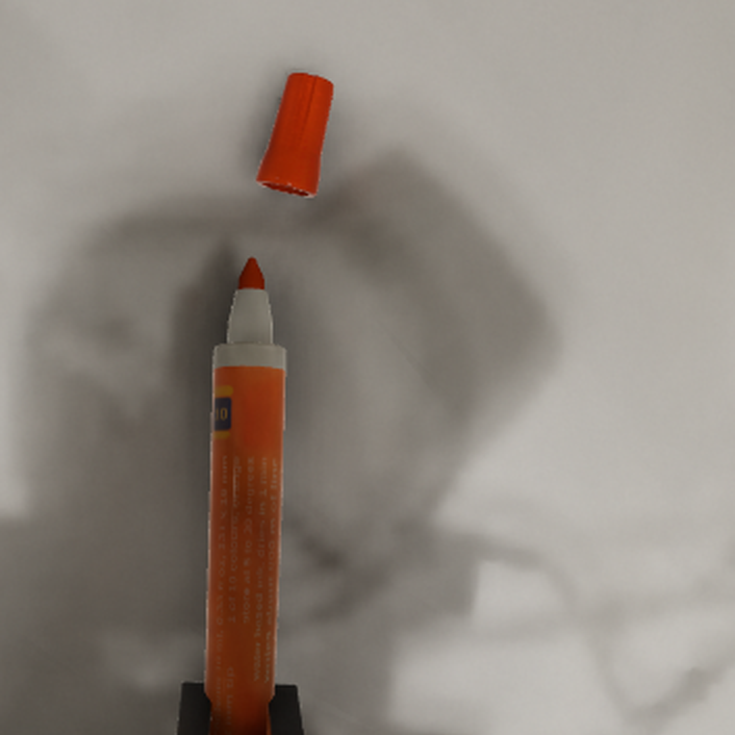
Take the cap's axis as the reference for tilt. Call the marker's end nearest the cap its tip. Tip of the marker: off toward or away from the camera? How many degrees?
Away, 15°

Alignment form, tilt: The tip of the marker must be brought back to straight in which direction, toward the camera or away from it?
The tip must be brought back 15° toward the camera.

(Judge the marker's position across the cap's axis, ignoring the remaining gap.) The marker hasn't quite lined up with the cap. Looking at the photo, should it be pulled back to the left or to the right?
It should be pulled back to the right.

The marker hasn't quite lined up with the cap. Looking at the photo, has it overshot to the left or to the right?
It has overshot to the left.

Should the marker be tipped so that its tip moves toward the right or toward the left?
Its tip should move toward the right.

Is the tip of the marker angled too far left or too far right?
Too far left
